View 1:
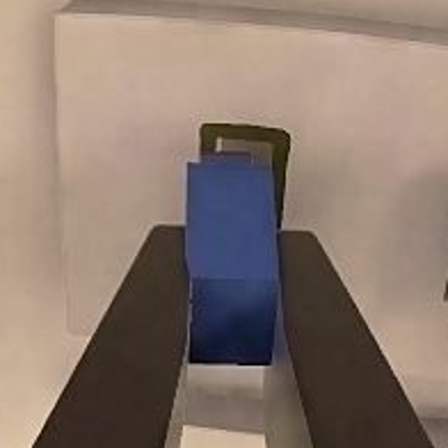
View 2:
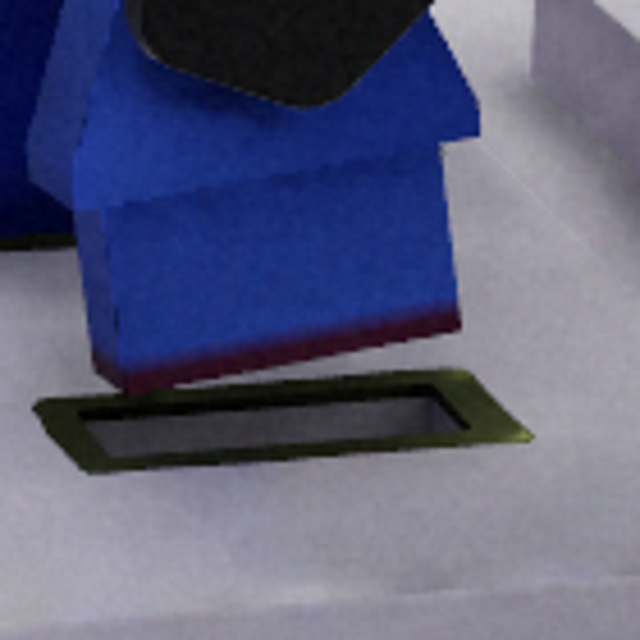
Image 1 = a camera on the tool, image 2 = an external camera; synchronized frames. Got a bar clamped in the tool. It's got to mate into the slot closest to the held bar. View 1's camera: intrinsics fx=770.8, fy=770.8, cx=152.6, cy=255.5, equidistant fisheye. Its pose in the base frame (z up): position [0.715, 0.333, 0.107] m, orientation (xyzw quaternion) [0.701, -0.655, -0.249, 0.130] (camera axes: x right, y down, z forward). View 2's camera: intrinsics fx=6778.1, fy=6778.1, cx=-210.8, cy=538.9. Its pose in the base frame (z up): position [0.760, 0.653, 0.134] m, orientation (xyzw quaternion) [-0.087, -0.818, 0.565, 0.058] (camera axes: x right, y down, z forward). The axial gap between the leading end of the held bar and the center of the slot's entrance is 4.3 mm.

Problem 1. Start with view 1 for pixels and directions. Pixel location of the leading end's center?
[223, 218]
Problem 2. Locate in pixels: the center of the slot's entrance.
[239, 207]
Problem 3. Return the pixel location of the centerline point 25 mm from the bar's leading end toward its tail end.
[231, 315]
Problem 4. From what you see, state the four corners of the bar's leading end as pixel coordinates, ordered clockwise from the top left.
[199, 150], [250, 151], [246, 282], [198, 281]
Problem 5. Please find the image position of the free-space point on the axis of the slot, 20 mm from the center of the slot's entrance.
[224, 290]
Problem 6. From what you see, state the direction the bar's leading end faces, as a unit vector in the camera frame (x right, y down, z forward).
[0.05, -0.42, 0.90]
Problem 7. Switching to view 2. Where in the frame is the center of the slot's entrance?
[273, 419]
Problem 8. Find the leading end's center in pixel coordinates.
[276, 351]
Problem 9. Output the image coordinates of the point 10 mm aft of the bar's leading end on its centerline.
[253, 160]
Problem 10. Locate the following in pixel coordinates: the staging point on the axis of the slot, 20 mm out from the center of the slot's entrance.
[282, 45]
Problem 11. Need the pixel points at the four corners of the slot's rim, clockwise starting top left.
[72, 409], [433, 382], [476, 430], [108, 458]
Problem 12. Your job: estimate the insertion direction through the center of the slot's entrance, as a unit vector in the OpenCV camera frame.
[0.00, 0.94, 0.35]
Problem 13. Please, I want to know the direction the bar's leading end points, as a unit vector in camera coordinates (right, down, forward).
[0.13, 0.96, 0.26]
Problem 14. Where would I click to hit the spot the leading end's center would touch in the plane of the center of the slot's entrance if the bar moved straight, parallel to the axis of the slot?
[274, 431]
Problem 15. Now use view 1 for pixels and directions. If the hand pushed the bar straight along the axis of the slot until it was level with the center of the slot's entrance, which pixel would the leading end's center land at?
[227, 203]
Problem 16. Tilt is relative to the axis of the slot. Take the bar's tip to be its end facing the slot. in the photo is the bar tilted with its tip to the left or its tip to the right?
left
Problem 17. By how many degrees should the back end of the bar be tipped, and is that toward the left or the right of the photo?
6°, toward the left.
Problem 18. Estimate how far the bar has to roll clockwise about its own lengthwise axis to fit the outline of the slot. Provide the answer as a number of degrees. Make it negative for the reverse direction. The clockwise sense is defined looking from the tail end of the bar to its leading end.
3
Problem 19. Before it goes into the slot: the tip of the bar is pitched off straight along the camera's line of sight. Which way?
Away from the lens
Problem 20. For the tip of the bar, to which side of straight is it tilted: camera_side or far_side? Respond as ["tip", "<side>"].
["tip", "far_side"]
